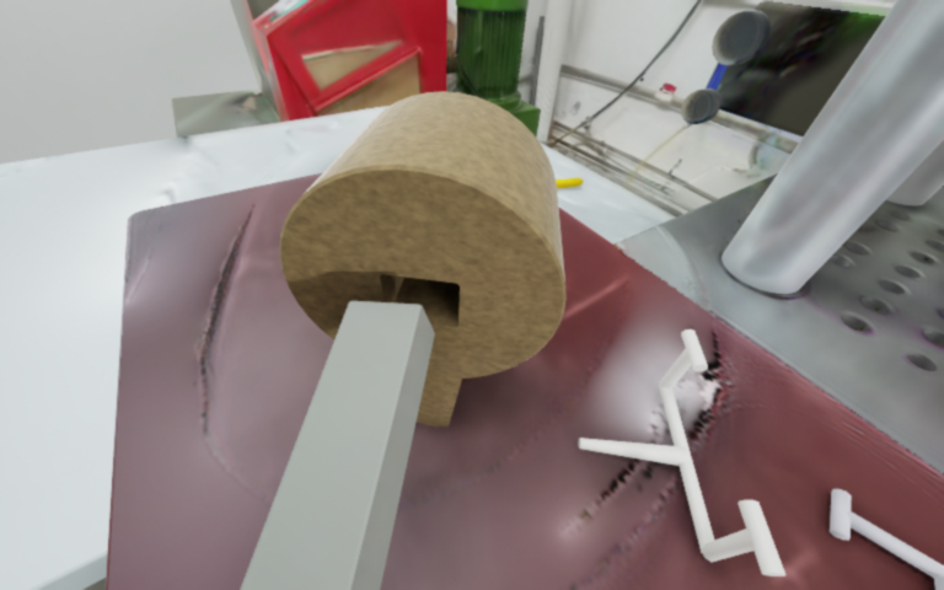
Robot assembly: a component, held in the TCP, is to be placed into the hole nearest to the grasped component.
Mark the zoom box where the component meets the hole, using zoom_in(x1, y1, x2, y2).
zoom_in(150, 190, 550, 590)
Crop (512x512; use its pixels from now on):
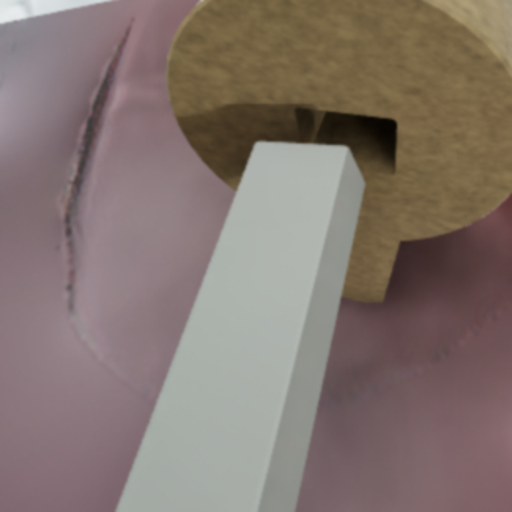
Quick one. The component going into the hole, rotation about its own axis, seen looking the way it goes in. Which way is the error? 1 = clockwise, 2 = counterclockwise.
2
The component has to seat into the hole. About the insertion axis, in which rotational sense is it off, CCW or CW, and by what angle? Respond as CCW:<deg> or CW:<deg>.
CCW:8
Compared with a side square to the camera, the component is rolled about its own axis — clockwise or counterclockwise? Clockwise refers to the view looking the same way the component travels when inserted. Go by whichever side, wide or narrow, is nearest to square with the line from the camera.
counterclockwise
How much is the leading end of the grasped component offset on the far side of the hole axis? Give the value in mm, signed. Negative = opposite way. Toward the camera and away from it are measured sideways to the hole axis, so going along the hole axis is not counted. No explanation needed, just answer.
-2.2
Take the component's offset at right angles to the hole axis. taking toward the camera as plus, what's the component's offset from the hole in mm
+2.2 mm
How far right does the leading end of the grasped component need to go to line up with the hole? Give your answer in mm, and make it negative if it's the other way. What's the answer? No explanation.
4.3
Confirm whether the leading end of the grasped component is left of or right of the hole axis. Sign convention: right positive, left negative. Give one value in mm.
-4.3
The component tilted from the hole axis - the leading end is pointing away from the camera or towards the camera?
towards
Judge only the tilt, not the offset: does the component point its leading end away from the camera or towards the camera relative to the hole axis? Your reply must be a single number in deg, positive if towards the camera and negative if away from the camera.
12
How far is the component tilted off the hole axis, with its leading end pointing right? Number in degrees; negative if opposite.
-3
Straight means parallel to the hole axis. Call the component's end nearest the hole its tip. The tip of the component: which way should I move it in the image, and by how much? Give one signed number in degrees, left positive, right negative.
-3°
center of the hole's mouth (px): [347, 143]
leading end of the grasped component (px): [313, 161]
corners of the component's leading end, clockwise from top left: [254, 139], [349, 144], [367, 182], [283, 176]
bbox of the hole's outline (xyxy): [293, 107, 397, 175]
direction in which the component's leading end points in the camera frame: [0.14, -0.84, 0.53]
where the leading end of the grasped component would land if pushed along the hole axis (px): [326, 127]
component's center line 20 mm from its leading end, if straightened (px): [269, 277]
